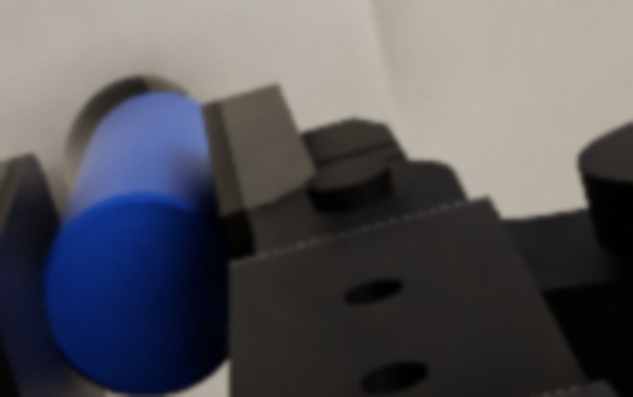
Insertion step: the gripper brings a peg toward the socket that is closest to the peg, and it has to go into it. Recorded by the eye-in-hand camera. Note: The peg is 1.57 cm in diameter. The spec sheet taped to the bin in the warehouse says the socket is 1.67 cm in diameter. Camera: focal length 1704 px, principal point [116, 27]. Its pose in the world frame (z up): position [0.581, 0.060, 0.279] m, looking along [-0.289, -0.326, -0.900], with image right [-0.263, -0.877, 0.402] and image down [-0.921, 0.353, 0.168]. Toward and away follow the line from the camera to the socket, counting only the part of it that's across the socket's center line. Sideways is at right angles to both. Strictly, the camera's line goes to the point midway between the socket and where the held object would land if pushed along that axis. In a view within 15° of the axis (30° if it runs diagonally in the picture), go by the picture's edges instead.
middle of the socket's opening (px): [138, 154]

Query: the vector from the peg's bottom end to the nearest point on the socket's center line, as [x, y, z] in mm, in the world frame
[-0.3, -0.2, 0.0]

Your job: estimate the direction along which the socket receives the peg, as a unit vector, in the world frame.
[0.00, 0.00, -1.00]

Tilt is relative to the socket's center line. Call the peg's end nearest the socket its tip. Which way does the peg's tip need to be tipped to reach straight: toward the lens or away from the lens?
Toward the lens, by 25°.
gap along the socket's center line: 6.4 mm
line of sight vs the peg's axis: 11°
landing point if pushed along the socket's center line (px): [136, 152]
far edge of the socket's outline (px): [198, 188]

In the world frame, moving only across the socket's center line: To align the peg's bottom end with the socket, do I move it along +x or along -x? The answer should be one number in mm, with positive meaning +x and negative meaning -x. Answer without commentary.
-0.3

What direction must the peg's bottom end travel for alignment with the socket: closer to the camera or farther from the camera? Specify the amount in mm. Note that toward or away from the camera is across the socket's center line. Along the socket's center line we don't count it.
farther, 0.3 mm
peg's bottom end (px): [161, 167]
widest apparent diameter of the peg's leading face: 153 px
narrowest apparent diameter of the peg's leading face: 149 px
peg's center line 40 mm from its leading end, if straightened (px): [370, 285]
